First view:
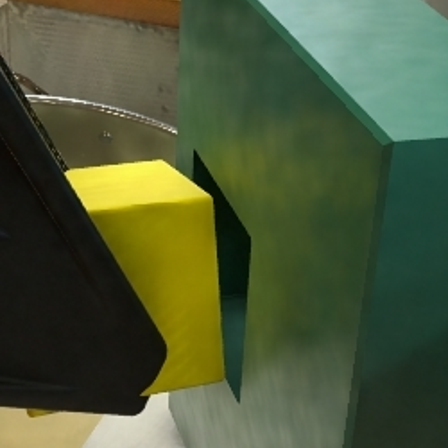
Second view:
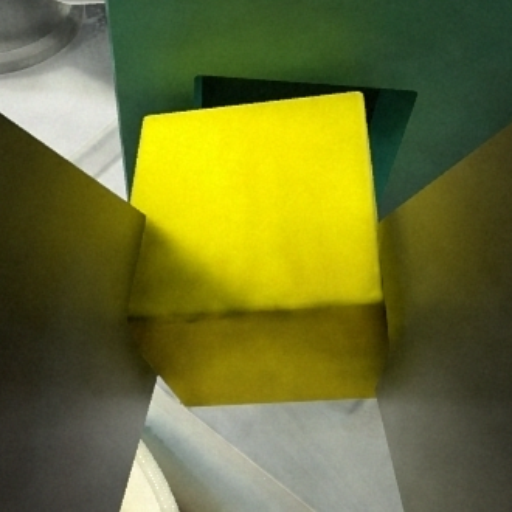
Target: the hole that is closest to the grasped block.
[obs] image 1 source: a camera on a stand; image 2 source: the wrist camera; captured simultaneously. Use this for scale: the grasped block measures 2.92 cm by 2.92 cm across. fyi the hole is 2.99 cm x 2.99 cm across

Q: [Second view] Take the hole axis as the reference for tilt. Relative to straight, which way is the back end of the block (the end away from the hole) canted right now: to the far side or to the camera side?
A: Far side
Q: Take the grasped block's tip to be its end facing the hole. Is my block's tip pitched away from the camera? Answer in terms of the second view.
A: No.
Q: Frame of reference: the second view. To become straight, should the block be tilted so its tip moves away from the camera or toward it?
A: It should be tilted so its tip moves away from the camera.
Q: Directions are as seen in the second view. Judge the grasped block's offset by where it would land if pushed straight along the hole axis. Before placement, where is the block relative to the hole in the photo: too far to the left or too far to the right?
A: It's too far to the left.
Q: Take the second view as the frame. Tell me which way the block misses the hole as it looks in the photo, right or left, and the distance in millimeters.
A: Left, 4 millimeters
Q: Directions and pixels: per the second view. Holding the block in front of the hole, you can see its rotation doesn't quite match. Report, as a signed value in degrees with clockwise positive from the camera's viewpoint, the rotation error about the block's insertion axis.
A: -15 degrees
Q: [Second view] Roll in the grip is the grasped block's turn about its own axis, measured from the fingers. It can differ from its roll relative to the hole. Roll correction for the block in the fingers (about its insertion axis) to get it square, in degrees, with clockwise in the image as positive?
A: 10°
